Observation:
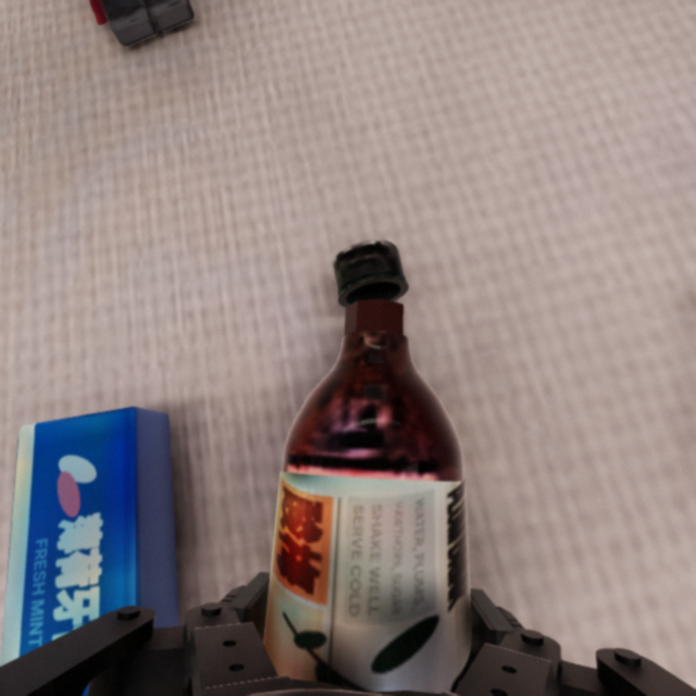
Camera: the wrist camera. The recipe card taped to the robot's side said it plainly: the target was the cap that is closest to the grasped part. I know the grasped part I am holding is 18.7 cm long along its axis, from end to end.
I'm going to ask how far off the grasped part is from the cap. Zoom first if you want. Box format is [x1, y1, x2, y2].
[260, 150, 640, 530]
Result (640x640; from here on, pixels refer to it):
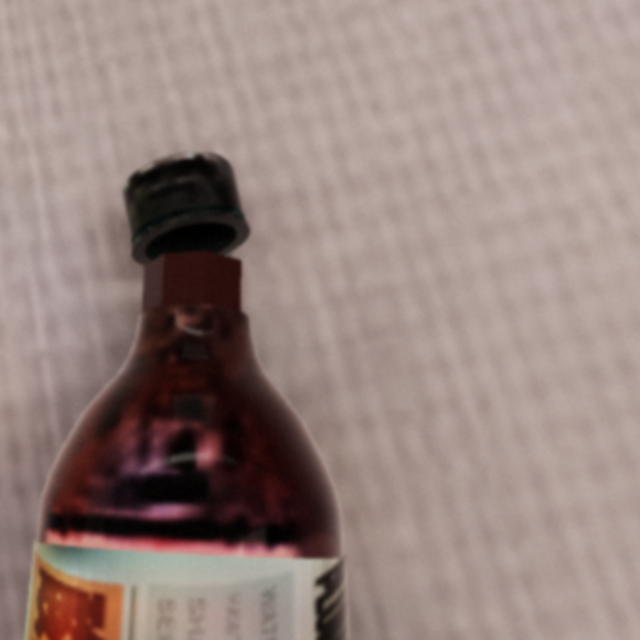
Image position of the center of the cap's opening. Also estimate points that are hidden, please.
[190, 243]
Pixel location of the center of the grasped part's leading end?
[196, 269]
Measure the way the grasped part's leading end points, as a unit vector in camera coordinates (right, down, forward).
[0.05, -0.96, 0.27]
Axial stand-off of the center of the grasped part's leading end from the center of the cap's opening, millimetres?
10.1 mm
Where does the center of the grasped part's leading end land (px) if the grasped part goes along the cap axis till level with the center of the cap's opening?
[187, 229]
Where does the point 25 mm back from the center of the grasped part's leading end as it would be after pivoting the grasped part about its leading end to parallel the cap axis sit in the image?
[218, 375]
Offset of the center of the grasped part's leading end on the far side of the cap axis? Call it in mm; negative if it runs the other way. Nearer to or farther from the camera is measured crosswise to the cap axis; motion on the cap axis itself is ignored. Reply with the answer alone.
-8.8
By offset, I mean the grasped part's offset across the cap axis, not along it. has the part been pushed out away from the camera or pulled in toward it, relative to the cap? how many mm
pulled in toward the camera, 8.8 mm
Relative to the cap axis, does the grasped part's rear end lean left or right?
Left
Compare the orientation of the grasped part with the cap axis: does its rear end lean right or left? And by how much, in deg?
13° left
